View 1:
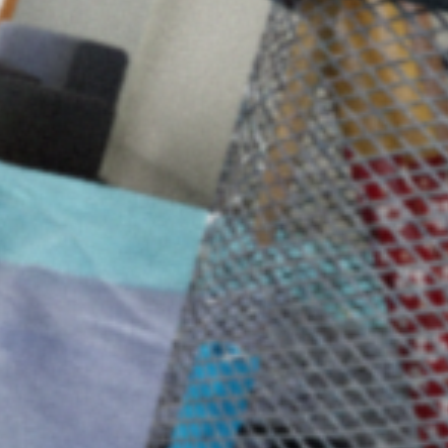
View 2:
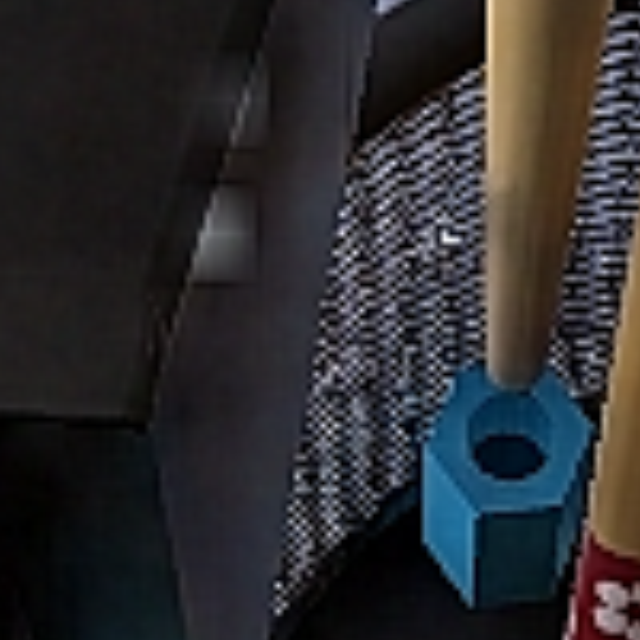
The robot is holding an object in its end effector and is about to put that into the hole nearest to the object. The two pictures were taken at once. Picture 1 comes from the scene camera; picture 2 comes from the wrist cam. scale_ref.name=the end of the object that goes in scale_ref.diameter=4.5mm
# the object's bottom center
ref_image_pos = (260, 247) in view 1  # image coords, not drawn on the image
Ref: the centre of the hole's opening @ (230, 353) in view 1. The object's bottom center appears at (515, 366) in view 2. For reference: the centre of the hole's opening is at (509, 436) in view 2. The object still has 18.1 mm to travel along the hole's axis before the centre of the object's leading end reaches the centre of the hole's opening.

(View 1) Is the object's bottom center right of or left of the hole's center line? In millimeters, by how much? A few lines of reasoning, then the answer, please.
Bottom at (260, 247), hole at (230, 353)
Gap along the axis ≈ 18.1 mm
Pushed straight in, it lands at (227, 352)
Its miss has a component of 3.2 px left
Scale that way ≈ 6.19 px/mm
Offset = 3.2 / 6.19 = 0.5 mm
Final answer: left, 0.5 mm
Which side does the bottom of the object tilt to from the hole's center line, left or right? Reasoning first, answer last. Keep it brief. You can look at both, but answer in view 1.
Bottom at (260, 247)
30 mm back along its center line: (307, 62)
If it were straight, that would be at (320, 65)
The difference has a component of 13.6 px left
At about 6.51 px/mm, that's 13.6 / 6.51 = 2.1 mm
Its back end leans asin(2.1 / 30) = 4° that way, so its bottom points right
Final answer: right
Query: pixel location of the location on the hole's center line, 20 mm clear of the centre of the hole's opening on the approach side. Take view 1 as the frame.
(267, 236)
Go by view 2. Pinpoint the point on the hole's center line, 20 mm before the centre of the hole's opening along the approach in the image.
(515, 368)
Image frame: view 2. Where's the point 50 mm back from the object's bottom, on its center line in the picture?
(540, 94)
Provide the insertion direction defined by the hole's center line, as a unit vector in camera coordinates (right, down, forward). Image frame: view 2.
[0.04, 0.43, 0.90]
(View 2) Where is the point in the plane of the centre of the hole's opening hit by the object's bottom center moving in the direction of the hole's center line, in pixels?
(510, 428)
